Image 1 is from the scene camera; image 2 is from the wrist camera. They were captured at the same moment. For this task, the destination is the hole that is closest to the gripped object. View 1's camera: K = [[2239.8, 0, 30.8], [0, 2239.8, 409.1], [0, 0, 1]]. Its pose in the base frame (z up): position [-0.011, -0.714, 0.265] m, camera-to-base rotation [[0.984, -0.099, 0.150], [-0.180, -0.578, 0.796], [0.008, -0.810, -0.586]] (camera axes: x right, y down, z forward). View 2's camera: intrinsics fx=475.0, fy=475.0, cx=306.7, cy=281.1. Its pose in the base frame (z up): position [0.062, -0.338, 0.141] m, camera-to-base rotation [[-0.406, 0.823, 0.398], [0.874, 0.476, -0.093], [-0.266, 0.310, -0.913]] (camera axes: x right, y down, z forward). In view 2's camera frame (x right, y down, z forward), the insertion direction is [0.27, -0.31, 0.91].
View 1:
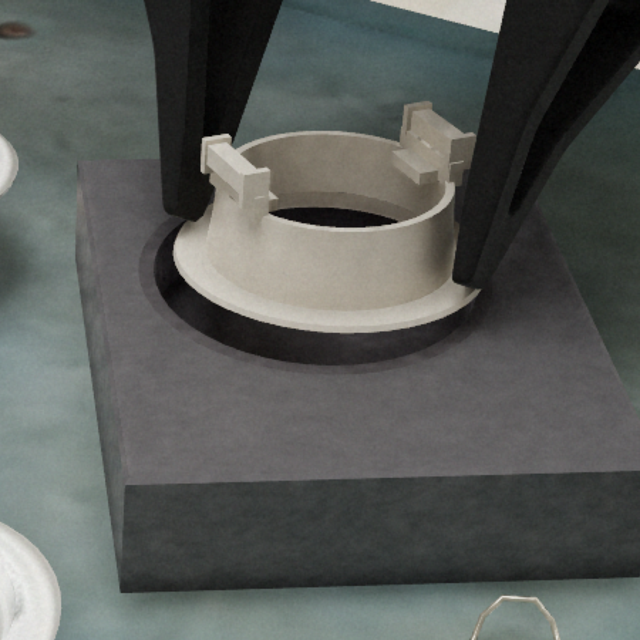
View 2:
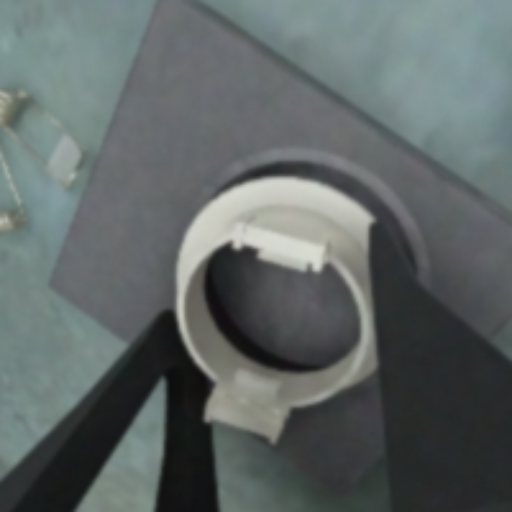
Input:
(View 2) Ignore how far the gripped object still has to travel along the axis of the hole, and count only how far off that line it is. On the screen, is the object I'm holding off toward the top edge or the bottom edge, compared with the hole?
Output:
bottom
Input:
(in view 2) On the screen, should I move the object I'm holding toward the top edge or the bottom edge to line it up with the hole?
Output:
top
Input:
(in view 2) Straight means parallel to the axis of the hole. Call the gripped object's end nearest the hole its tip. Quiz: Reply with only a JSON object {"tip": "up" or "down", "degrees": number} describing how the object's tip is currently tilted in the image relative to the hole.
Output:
{"tip": "up", "degrees": 3}
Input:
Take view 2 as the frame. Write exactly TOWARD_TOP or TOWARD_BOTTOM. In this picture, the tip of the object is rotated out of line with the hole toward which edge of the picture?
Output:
TOWARD_TOP
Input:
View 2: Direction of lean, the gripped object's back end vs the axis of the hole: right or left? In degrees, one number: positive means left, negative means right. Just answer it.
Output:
-4
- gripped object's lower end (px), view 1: [328, 261]
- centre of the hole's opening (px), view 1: [314, 274]
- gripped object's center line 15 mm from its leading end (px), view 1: [334, 193]
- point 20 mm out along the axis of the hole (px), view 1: [322, 186]
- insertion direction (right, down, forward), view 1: [-0.01, 0.81, 0.59]
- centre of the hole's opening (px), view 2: [296, 283]
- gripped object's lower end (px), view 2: [288, 294]
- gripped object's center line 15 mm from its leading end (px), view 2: [273, 318]
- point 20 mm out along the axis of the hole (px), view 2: [271, 310]
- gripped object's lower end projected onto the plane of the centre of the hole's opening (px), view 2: [291, 290]
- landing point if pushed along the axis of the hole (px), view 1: [327, 273]
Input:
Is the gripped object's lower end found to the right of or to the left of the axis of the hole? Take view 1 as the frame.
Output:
right
